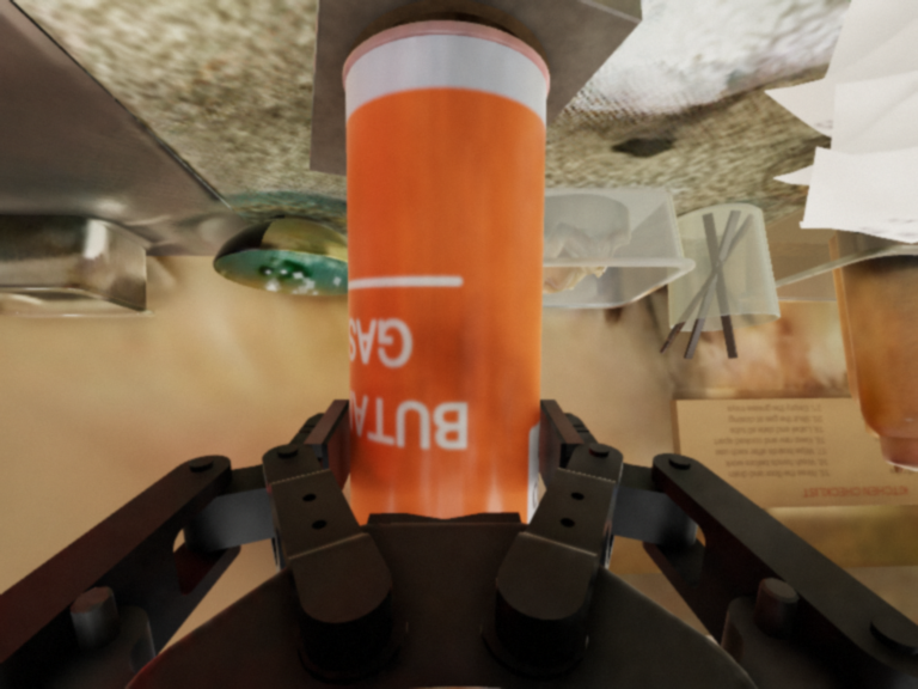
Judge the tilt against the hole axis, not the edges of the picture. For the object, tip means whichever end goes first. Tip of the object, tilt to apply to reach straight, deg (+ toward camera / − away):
-12°
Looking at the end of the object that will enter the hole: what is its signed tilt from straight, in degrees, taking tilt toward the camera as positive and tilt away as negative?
12°
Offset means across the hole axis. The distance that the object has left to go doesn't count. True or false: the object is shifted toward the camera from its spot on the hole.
True
